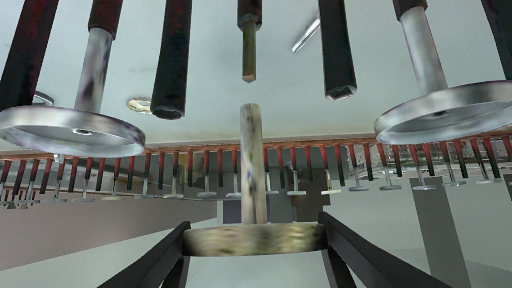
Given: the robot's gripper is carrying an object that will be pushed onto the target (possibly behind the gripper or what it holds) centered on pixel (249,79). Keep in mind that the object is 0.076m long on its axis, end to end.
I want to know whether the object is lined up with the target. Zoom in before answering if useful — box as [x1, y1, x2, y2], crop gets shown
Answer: [190, 60, 300, 170]
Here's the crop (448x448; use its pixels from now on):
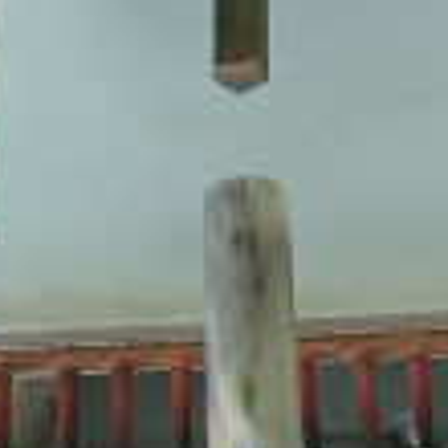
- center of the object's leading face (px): [246, 199]
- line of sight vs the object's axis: 58°
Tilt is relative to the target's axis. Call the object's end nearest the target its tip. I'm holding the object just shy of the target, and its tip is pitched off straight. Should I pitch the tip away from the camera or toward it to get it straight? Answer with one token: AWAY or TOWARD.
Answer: TOWARD
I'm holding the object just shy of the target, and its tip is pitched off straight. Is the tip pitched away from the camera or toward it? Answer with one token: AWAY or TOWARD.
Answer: AWAY
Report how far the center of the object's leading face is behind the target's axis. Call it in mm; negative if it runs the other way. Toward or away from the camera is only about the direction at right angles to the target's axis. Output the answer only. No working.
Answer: 7
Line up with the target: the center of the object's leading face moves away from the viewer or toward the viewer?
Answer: toward
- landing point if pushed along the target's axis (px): [243, 106]
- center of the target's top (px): [241, 79]
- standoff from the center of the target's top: 15 mm
